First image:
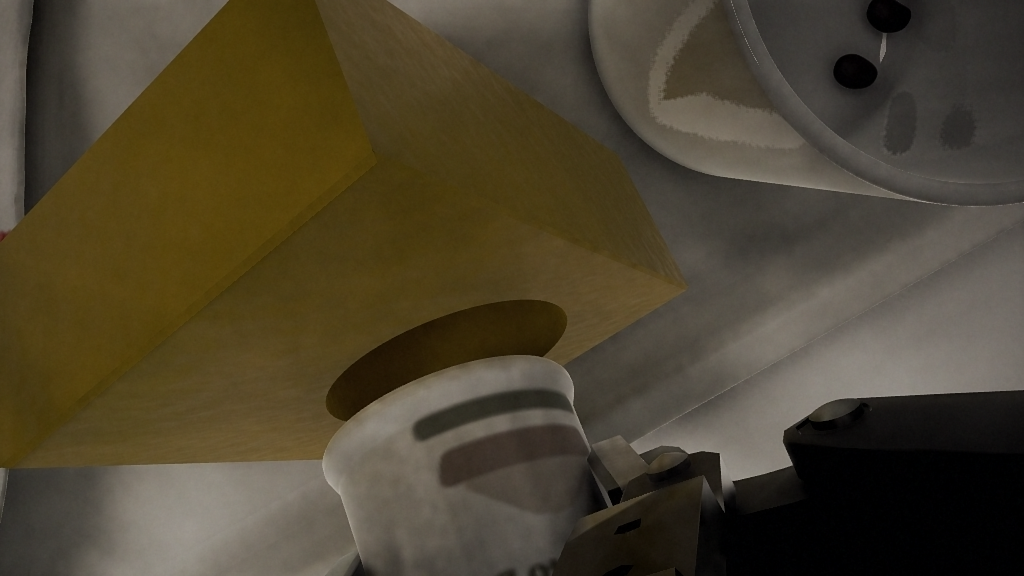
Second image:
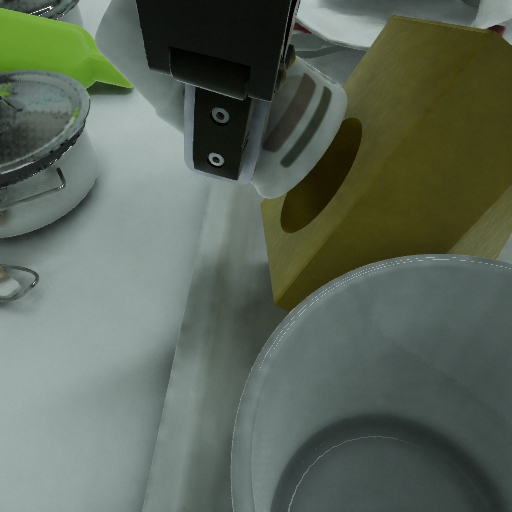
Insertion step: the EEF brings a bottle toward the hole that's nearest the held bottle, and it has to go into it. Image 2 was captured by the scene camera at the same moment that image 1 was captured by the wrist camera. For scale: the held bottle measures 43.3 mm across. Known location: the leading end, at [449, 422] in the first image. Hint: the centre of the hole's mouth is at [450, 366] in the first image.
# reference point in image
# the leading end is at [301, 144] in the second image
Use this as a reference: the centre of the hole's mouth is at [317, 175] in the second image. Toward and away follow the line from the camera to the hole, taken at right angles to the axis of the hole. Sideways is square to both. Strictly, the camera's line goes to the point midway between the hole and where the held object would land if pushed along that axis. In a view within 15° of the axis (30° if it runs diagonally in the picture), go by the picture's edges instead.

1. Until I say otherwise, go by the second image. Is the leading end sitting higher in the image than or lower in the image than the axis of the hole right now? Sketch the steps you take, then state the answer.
Leading end at [301, 144], hole at [317, 175]
Gap along the axis ≈ 10.9 mm
Pushed straight in, it lands at [327, 161]
Its miss has a component of 17.1 px up in the image
Scale that way ≈ 2.98 px/mm
Offset = 17.1 / 2.98 = 5.7 mm
Answer: Higher
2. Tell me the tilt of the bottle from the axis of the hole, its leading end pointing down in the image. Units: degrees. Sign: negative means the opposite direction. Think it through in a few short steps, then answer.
Leading end at [301, 144]
50 mm back along its center line: [174, 47]
If it were straight, that would be at [168, 57]
The difference has a component of 11.6 px up in the image
At about 3.48 px/mm, that's 11.6 / 3.48 = 3.3 mm
Its rear end leans asin(3.3 / 50) = 4° that way, so its leading end points down in the image
Answer: 4
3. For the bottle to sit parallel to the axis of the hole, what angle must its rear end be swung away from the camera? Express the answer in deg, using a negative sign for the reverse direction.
3
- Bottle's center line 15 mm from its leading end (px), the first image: [479, 506]
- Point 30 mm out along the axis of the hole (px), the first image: [512, 527]
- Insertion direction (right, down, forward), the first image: [-0.37, -0.84, 0.39]
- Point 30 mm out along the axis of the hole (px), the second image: [244, 129]
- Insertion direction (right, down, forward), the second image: [0.84, 0.45, 0.31]
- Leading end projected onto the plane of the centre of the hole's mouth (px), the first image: [428, 365]
